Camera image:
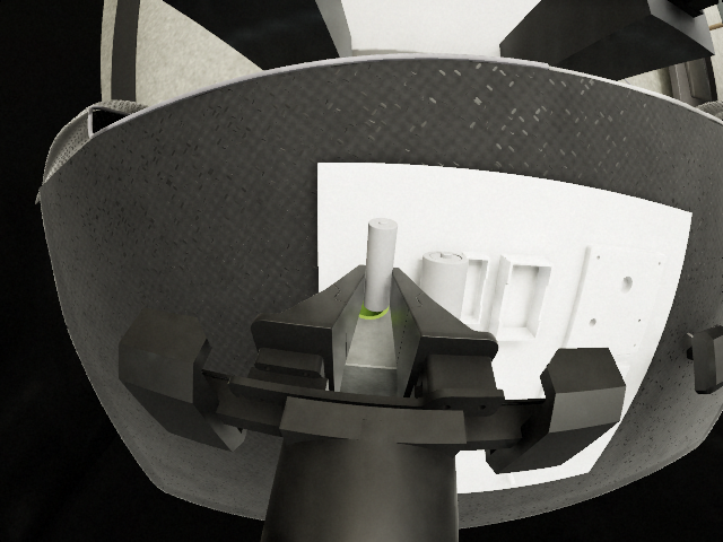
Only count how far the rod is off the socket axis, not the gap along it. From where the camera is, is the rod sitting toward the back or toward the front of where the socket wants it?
front

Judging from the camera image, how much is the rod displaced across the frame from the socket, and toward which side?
4.0 mm toward the right

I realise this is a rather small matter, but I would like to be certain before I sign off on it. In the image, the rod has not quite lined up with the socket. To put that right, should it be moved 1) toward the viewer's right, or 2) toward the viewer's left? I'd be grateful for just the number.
2

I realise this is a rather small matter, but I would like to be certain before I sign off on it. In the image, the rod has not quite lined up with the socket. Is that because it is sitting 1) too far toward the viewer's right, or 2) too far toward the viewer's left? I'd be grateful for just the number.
1

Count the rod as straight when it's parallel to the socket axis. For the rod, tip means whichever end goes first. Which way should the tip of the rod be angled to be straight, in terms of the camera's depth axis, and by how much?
Away from the camera, 5°

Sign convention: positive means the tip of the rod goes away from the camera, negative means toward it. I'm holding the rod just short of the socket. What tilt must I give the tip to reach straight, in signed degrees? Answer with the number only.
5

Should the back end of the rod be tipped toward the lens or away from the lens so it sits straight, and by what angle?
Toward the lens, 5°
